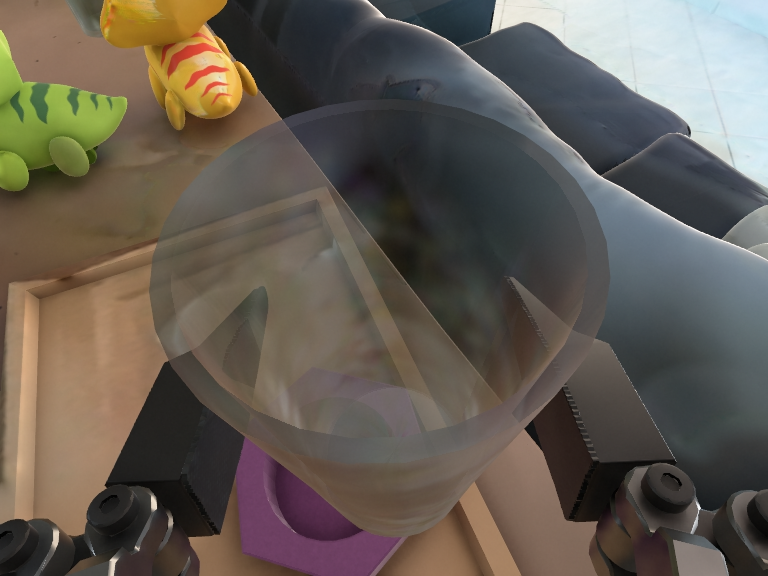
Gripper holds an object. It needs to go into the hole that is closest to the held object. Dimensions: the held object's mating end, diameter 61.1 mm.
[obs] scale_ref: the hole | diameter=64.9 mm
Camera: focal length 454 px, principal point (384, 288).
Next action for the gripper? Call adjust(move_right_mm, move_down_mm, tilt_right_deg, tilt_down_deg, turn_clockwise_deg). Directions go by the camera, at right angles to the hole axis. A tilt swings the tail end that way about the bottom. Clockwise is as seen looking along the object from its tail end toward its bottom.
adjust(-29.8, -4.5, 1, -1, 0)
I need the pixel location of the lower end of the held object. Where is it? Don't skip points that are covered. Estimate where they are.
(394, 455)
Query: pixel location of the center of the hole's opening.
(332, 462)
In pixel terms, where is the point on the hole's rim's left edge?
(263, 463)
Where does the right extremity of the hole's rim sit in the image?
(400, 462)
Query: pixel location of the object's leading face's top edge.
(393, 386)
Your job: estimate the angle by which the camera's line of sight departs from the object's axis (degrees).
14
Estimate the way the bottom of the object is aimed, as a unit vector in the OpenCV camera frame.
[0.04, 0.56, 0.83]
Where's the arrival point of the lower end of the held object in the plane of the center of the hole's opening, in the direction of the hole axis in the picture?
(394, 472)
